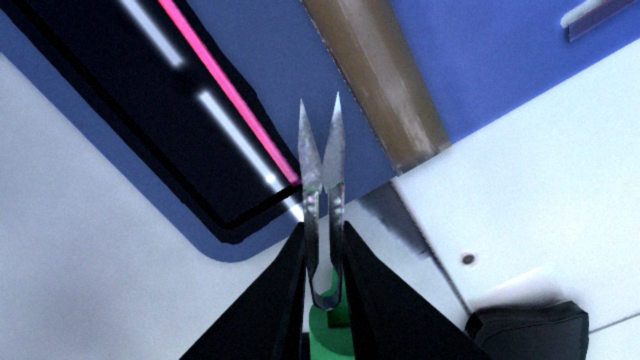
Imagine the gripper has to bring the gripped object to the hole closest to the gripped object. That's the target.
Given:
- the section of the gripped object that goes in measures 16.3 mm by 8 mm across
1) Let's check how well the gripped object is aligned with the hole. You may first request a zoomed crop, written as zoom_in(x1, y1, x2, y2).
zoom_in(170, 150, 380, 360)
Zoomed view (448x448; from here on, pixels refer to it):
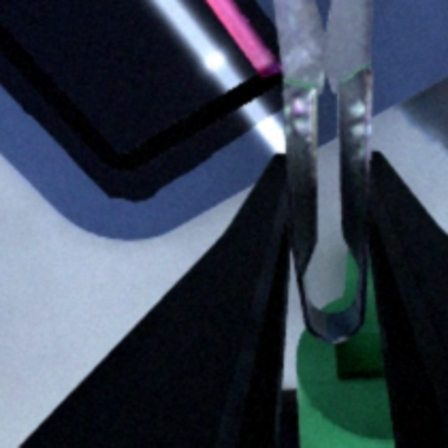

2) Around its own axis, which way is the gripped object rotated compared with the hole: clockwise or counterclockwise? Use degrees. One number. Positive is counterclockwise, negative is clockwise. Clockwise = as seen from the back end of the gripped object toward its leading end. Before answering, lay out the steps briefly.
Across its leading end, its midline runs from [318, 330] to [350, 329]
Matched to the hole, that would run from [318, 330] to [350, 329]
So it's rolled about 0°
Answer: 0

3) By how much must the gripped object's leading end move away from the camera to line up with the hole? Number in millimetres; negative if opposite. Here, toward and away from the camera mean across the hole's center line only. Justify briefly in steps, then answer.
Leading end at [334, 330], hole at [375, 354]
Gap along the axis ≈ 15.3 mm
Pushed straight in, it lands at [334, 372]
Its miss has a component of 19.8 px toward the camera
Scale that way ≈ 3.37 px/mm
Offset = 19.8 / 3.37 = 5.9 mm
Answer: 5.9

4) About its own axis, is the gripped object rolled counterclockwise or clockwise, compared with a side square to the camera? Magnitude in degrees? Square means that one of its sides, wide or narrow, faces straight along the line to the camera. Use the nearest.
2° counterclockwise

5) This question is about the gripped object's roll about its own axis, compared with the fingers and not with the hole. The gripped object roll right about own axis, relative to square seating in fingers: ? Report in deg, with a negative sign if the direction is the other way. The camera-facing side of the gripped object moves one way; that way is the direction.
1
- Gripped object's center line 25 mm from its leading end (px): [332, 252]
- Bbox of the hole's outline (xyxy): [334, 331, 419, 380]
